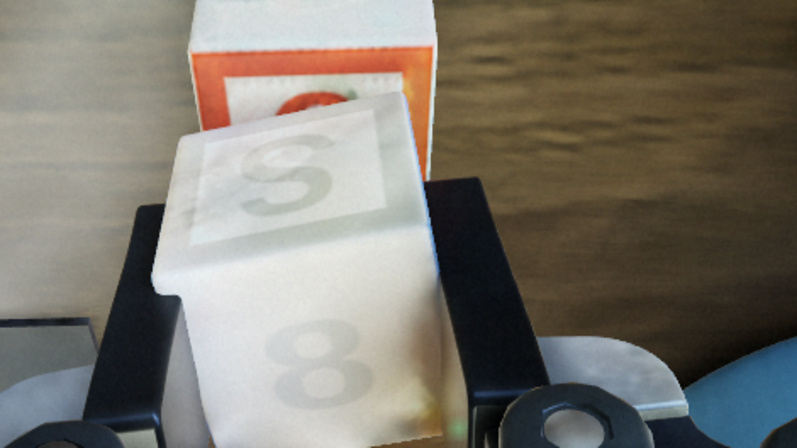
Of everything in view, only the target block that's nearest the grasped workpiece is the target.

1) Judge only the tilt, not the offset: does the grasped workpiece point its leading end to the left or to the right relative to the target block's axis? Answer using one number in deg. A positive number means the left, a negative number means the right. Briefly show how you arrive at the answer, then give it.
Leading end at [314, 207]
20 mm back along its center line: [315, 300]
If it were straight, that would be at [314, 331]
The difference has a component of 1.3 px to the right
At about 8.69 px/mm, that's 1.3 / 8.69 = 0.1 mm
Its tail end leans asin(0.1 / 20) = 0° that way
=> 0
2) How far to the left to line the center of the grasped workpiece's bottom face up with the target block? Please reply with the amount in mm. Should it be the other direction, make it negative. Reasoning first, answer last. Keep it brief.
Leading end at [314, 207], target block at [316, 141]
Gap along the axis ≈ 4.4 mm
Pushed straight on, it lands at [314, 183]
Its miss has a component of 2.2 px to the left
Scale that way ≈ 7.66 px/mm
Offset = 2.2 / 7.66 = 0.3 mm
=> -0.3
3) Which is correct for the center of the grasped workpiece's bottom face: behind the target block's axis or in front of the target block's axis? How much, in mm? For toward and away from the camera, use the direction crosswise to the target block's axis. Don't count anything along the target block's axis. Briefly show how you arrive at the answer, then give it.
Leading end at [314, 207], target block at [316, 141]
Gap along the axis ≈ 4.4 mm
Pushed straight on, it lands at [314, 183]
Its miss has a component of 42.3 px away from the viewer
Scale that way ≈ 5.6 px/mm
Offset = 42.3 / 5.6 = 7.6 mm
=> behind, 7.6 mm
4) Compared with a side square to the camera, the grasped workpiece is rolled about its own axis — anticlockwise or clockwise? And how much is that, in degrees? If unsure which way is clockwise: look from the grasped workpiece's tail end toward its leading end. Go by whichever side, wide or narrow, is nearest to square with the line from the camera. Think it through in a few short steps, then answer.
Across its leading end, its midline runs from [208, 228] to [423, 186]
Square to the camera, that would run from [204, 209] to [424, 206]
So it's rolled about 12° anticlockwise
=> anticlockwise, 12°
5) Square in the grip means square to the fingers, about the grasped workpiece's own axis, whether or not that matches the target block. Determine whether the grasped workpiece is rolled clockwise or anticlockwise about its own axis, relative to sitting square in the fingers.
anticlockwise
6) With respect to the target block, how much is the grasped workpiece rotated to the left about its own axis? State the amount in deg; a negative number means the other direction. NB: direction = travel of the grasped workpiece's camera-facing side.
10
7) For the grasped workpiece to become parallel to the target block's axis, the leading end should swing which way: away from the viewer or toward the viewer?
toward
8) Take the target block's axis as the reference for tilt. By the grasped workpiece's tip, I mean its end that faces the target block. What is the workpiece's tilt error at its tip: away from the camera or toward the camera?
The tip is off by 14° away from the camera.
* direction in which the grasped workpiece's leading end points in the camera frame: [0.00, -0.55, 0.84]
